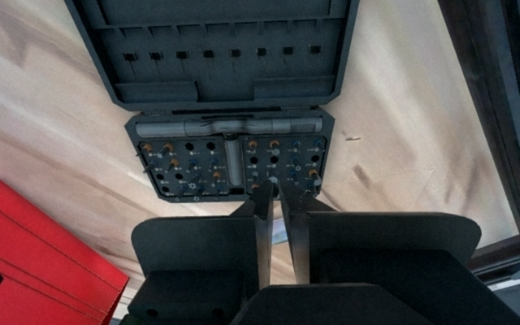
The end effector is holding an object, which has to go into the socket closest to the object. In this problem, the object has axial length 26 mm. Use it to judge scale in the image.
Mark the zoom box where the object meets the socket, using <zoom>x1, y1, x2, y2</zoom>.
<zoom>220, 130, 320, 230</zoom>
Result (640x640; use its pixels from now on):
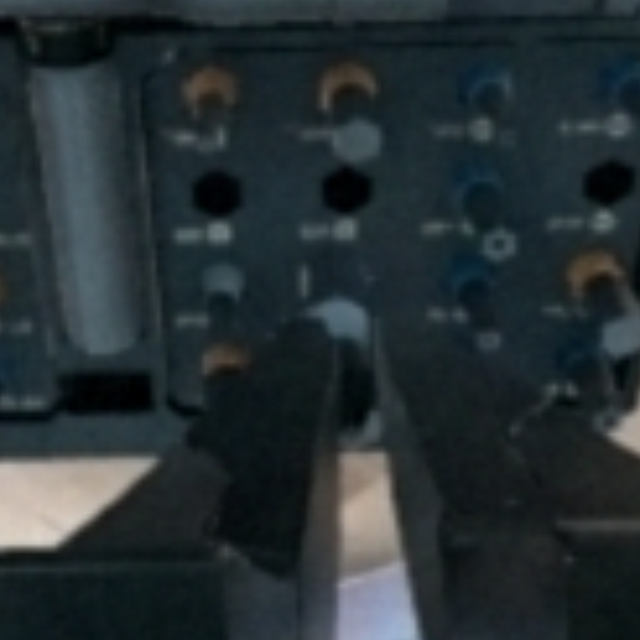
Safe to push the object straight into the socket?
No. Tilt the object's tail end 4° closer to the camera, pivoting on its leading end. Shift the object 3.3 mm right and 4.6 mm farther from the camera. Then slide it straight in.
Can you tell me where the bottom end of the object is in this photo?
[330, 266]
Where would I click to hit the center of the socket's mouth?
[347, 191]
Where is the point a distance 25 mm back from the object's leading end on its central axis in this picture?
[351, 429]
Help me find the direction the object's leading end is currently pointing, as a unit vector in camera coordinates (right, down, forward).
[-0.02, -0.57, 0.82]
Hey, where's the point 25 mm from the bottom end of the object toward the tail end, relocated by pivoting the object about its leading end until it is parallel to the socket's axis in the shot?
[347, 415]
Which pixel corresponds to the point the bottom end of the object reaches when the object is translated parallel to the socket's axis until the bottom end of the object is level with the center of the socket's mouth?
[319, 165]
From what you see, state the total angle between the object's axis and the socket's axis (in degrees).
4°
